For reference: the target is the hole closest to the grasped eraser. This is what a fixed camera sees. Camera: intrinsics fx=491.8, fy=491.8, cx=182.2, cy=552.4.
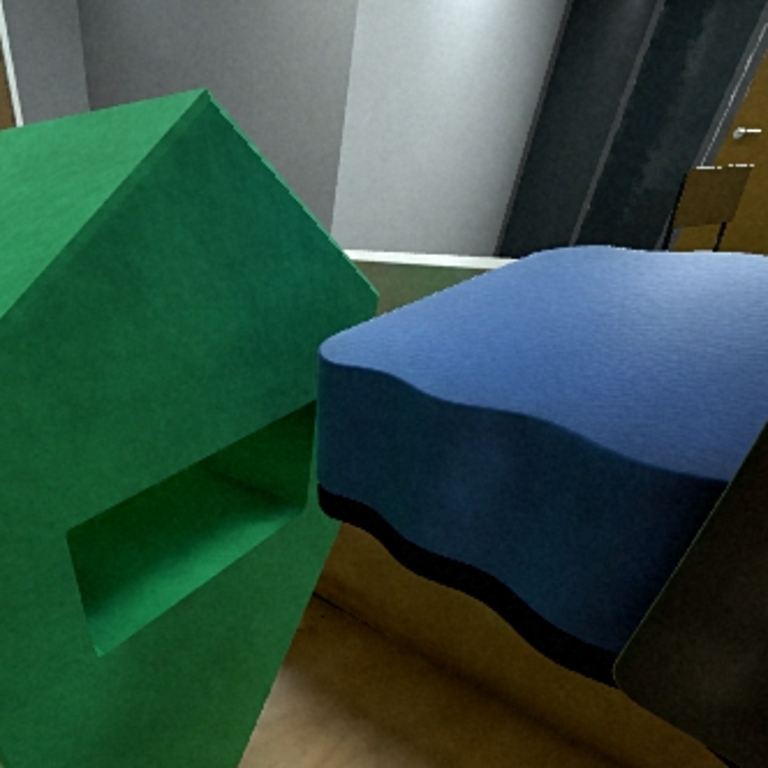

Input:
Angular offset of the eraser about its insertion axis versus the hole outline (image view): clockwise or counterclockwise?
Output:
counterclockwise

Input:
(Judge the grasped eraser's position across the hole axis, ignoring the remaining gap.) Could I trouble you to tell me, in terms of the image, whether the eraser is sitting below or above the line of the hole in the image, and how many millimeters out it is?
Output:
Above, 30.9 mm

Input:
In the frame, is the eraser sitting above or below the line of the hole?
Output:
Above

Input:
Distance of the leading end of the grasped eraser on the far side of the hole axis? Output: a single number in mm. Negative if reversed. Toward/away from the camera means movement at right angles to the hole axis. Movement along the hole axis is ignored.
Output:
+15.8

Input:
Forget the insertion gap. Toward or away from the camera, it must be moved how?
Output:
Toward the camera

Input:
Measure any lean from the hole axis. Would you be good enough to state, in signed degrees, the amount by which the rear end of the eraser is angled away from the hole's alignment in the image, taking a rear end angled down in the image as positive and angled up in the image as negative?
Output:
+7°

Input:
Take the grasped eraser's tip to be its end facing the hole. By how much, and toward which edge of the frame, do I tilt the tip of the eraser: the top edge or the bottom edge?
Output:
7° toward the bottom edge

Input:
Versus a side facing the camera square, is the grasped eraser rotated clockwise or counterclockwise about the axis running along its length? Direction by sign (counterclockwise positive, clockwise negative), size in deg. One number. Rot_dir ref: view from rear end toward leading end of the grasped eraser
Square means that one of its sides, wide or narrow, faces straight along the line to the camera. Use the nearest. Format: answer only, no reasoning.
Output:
+27

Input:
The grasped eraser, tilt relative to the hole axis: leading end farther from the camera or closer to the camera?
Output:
Farther

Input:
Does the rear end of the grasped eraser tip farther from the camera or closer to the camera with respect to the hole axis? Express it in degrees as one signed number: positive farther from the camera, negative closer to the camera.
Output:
-13

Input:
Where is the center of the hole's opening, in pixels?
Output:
[217, 517]

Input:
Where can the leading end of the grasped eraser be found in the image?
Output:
[424, 369]

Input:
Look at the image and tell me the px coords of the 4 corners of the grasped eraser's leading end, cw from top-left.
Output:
[311, 339], [540, 248], [501, 390], [309, 489]

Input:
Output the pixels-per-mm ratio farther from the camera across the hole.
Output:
3.6

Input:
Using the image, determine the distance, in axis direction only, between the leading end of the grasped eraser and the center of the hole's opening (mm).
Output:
16.7

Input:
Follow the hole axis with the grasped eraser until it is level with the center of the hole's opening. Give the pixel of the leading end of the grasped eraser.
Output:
[328, 351]
